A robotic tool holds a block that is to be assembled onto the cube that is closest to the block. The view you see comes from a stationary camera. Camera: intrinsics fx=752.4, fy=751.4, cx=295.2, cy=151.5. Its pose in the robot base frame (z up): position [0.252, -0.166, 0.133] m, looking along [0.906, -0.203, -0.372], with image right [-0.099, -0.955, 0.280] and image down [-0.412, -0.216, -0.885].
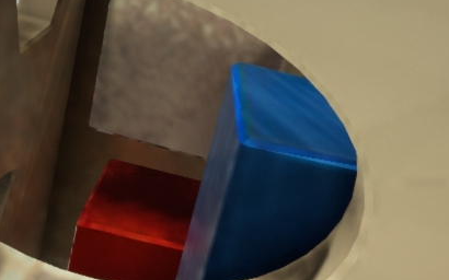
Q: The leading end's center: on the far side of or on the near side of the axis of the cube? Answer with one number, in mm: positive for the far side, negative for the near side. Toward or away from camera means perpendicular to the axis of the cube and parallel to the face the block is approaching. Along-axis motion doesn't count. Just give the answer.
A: 0.1

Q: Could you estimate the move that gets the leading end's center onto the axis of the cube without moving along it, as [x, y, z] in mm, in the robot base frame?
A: [-0.1, 0.3, 0.0]

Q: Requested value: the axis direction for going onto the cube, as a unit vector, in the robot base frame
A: [0.00, 0.00, -1.00]

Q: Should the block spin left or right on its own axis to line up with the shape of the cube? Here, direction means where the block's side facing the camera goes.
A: right

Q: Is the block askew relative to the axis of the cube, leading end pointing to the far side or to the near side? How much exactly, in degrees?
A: near side, 3°

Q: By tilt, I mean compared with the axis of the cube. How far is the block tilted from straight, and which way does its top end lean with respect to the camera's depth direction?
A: 3 degrees, top end away from the camera
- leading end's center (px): [188, 127]
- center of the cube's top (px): [167, 203]
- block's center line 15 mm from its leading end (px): [205, 50]
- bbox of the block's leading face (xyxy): [85, 88, 271, 174]
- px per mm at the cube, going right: 5.2
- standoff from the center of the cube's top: 16.7 mm
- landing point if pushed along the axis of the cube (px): [168, 203]
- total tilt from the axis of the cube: 4°
